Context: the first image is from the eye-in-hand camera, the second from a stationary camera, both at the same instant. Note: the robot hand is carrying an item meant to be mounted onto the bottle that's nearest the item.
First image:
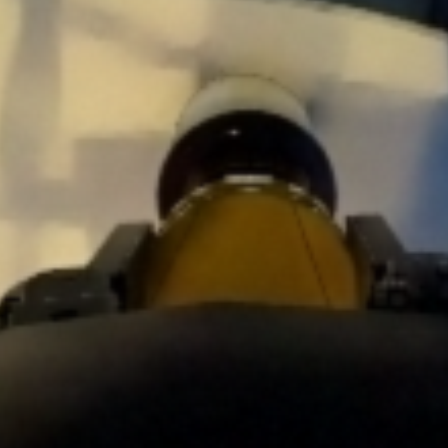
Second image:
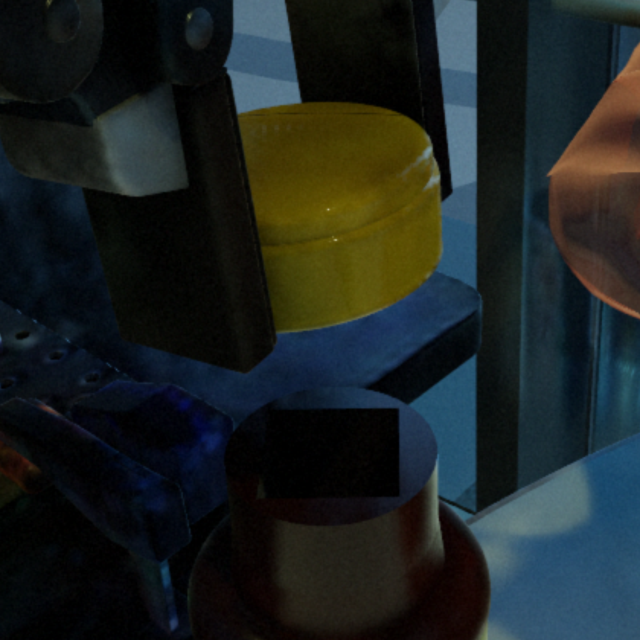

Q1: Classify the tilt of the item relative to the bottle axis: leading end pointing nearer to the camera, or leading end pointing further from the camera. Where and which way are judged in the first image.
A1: Further

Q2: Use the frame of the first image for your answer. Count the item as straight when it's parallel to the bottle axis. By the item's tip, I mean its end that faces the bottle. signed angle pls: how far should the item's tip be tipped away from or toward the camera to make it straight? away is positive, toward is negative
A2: -5°

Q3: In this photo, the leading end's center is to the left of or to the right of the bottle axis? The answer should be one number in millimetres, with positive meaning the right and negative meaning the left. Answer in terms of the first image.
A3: -1

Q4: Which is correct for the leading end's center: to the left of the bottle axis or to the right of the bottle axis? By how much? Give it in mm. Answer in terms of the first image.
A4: 1 mm left

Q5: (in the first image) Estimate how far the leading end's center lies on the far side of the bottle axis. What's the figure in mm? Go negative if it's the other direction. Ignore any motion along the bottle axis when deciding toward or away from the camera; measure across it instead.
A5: -3

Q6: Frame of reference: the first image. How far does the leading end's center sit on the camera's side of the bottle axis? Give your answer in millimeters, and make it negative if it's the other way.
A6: 3

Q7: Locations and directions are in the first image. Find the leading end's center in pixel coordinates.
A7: (249, 273)

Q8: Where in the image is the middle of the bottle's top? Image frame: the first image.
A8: (249, 231)

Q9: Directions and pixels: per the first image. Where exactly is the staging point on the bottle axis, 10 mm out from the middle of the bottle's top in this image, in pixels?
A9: (250, 245)

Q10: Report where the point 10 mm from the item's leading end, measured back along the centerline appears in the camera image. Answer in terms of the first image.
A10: (250, 289)

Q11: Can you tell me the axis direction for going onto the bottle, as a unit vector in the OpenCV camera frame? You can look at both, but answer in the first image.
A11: [-0.06, -0.24, 0.97]

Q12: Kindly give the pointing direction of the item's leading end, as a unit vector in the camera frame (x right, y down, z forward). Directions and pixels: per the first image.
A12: [-0.06, -0.16, 0.99]

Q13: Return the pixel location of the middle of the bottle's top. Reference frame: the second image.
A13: (331, 451)

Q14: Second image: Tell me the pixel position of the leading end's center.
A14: (300, 257)

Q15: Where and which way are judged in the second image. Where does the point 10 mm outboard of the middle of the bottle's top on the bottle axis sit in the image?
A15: (328, 398)

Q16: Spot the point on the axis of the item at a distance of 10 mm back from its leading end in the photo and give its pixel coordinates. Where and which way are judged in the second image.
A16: (291, 193)

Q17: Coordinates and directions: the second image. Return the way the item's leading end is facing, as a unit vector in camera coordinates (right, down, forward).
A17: [0.11, 0.89, 0.44]

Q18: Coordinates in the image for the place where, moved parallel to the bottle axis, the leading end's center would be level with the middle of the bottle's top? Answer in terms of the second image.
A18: (314, 447)

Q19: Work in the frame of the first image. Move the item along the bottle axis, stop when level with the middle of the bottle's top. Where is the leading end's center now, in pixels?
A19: (246, 220)

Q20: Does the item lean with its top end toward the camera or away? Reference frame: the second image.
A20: away

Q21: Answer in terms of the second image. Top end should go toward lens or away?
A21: toward

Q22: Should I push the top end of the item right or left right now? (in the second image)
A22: Right

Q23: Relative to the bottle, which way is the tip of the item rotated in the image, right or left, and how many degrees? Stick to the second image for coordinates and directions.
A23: Right, 4 degrees
